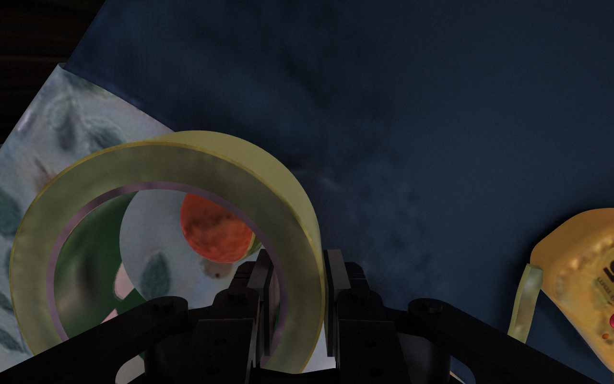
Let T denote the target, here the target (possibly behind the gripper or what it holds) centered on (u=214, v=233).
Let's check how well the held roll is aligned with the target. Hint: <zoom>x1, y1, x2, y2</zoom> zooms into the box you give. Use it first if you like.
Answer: <zoom>30, 4, 410, 384</zoom>
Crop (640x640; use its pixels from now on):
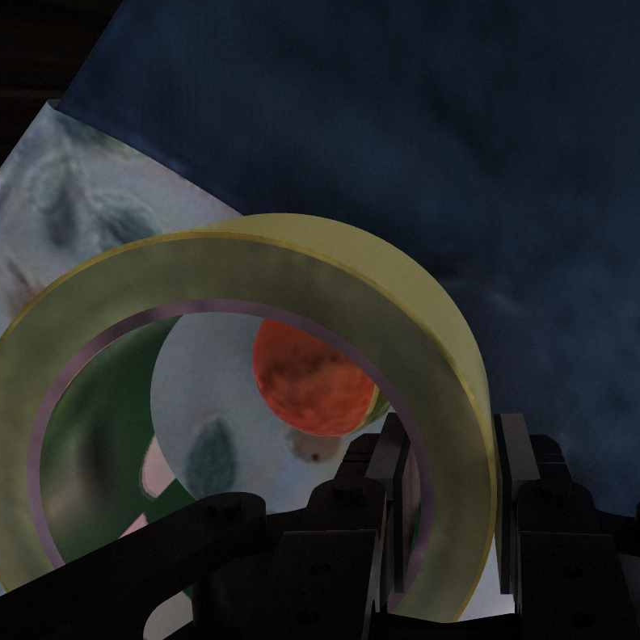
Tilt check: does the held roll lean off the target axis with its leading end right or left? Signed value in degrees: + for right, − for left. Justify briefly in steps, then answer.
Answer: Leading end at (292, 412)
30 mm back along its center line: (257, 460)
If it were straight, that would be at (251, 468)
The difference has a component of 7.3 px right
At about 4.46 px/mm, that's 7.3 / 4.46 = 1.6 mm
Its back end leans asin(1.6 / 30) = 3° that way, so its leading end points left
Answer: -3
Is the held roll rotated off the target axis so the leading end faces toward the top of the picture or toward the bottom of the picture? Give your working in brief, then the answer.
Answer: Leading end at (292, 412)
30 mm back along its center line: (257, 460)
If it were straight, that would be at (251, 468)
The difference has a component of 7.8 px toward the top of the picture
At about 4.12 px/mm, that's 7.8 / 4.12 = 1.9 mm
Its back end leans asin(1.9 / 30) = 4° that way, so its leading end points toward the bottom of the picture
Answer: down
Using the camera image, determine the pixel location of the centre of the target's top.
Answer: (311, 387)
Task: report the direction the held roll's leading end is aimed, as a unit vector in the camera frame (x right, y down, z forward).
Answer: [0.01, -0.22, 0.98]
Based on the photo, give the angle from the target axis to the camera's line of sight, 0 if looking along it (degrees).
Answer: 27 degrees
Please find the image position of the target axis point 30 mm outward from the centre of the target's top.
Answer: (277, 433)
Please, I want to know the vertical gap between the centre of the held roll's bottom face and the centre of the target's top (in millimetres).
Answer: 17.7 mm
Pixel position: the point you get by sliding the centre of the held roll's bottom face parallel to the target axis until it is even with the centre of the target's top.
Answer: (310, 387)
